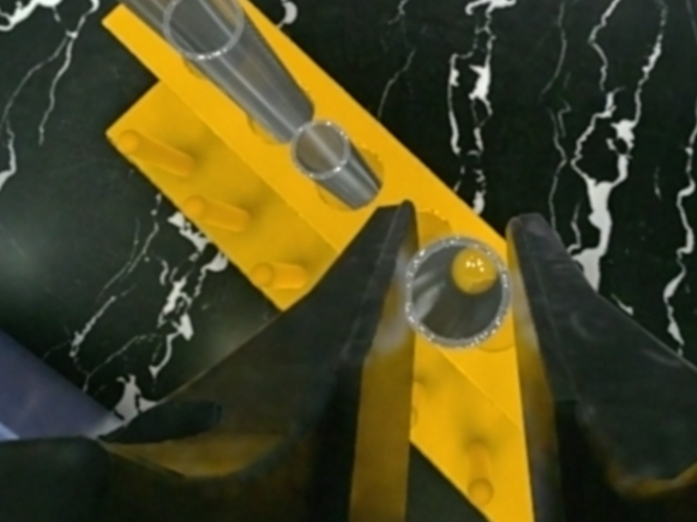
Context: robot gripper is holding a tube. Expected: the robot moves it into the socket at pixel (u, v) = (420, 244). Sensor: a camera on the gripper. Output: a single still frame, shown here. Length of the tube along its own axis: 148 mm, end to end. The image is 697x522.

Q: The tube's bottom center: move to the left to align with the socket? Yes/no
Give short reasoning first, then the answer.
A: Bottom at (475, 269), socket at (420, 244)
Gap along the axis ≈ 22.2 mm
Pushed straight in, it lands at (474, 270)
Its miss has a component of 54.2 px to the right
Scale that way ≈ 3.13 px/mm
Offset = 54.2 / 3.13 = 17.3 mm
=> yes

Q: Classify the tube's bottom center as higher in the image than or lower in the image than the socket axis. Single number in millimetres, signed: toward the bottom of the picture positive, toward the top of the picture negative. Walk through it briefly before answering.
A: Bottom at (475, 269), socket at (420, 244)
Gap along the axis ≈ 22.2 mm
Pushed straight in, it lands at (474, 270)
Its miss has a component of 26.7 px toward the bottom of the picture
Scale that way ≈ 3.22 px/mm
Offset = 26.7 / 3.22 = 8.3 mm
=> 8.3

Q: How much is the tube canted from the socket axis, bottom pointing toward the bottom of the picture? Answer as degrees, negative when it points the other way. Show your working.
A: Bottom at (475, 269)
50 mm back along its center line: (471, 273)
If it were straight, that would be at (478, 265)
The difference has a component of 8.2 px toward the bottom of the picture
At about 4.25 px/mm, that's 8.2 / 4.25 = 1.9 mm
Its upper end leans asin(1.9 / 50) = 2° that way, so its bottom points toward the top of the picture
=> -2

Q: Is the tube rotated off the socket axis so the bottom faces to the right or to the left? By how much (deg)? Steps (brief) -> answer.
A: Bottom at (475, 269)
50 mm back along its center line: (471, 273)
If it were straight, that would be at (478, 265)
The difference has a component of 6.6 px to the left
At about 4.12 px/mm, that's 6.6 / 4.12 = 1.6 mm
Its upper end leans asin(1.6 / 50) = 2° that way, so its bottom points to the right
=> right, 2°

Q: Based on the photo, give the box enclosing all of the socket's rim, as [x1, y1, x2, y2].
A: [385, 209, 454, 279]

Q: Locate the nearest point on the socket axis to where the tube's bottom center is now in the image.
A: (417, 240)
